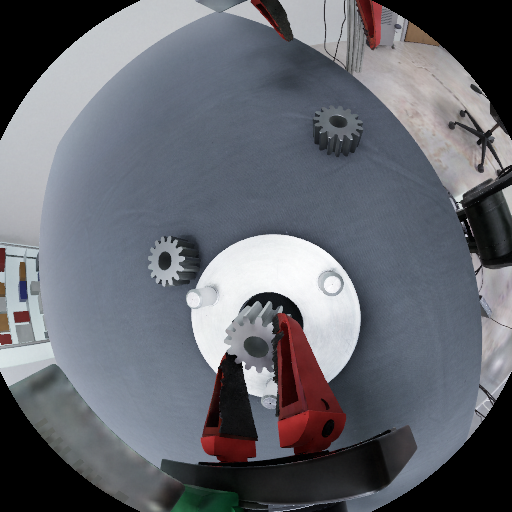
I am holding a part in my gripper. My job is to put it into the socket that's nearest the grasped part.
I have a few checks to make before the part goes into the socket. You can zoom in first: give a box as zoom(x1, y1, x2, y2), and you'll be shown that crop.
zoom(200, 240, 340, 380)
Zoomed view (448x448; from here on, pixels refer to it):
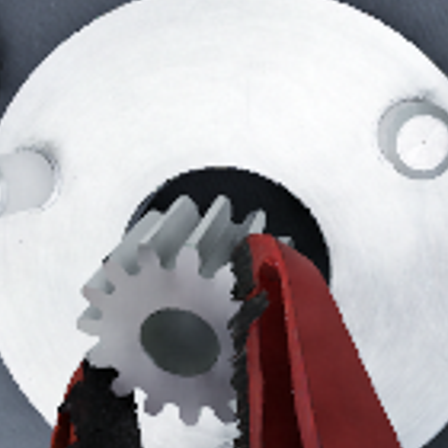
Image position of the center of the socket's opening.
(222, 273)
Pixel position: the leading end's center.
(212, 282)
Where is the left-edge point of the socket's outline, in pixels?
(119, 265)
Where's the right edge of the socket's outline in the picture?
(331, 277)
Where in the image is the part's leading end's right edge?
(308, 288)
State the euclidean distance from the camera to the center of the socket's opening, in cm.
14.8 cm
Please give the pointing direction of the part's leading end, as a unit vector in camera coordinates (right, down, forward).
[0.29, -0.12, 0.95]
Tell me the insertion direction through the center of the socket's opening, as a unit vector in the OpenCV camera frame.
[0.26, 0.08, 0.96]
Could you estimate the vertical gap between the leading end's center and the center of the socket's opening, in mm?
9.2 mm
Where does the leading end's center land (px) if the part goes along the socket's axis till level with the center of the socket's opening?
(220, 272)
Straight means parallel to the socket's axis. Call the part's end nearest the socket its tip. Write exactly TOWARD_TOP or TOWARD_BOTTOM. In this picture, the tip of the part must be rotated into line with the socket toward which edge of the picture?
TOWARD_BOTTOM
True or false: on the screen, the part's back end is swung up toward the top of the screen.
False
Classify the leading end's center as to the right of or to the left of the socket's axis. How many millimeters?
Left, 0.3 mm
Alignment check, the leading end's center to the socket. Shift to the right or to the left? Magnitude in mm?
Right, 0.3 mm
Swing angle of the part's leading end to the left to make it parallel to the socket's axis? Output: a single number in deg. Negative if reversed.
2
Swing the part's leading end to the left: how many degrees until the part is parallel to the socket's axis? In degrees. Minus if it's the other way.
2
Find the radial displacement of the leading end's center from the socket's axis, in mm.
0.5 mm
